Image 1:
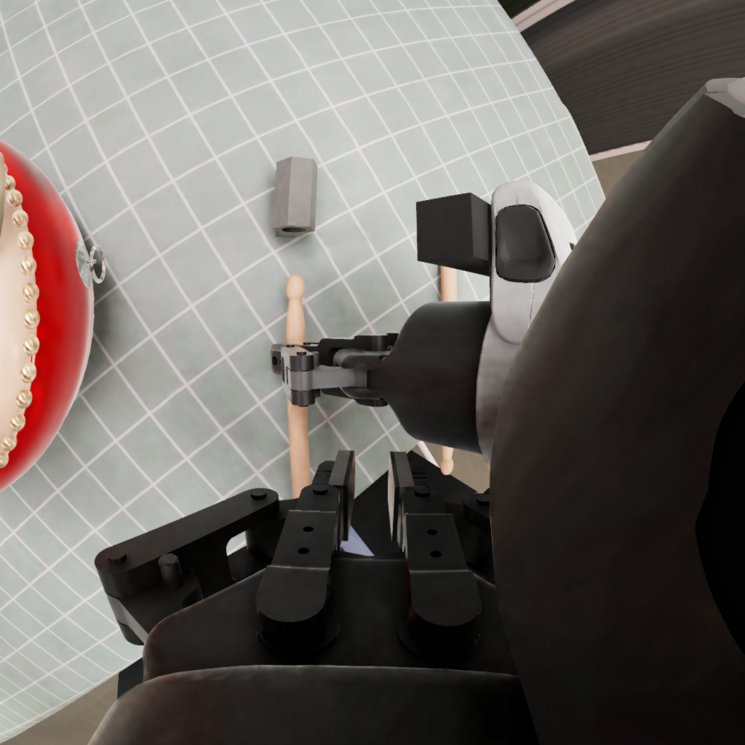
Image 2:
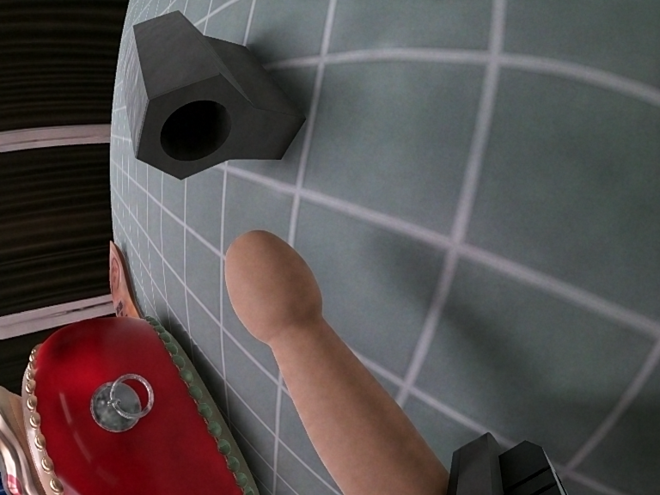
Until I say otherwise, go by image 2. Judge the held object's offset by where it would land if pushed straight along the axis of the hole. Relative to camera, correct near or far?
Far
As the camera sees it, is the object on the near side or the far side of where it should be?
the near side
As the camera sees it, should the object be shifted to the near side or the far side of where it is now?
the far side
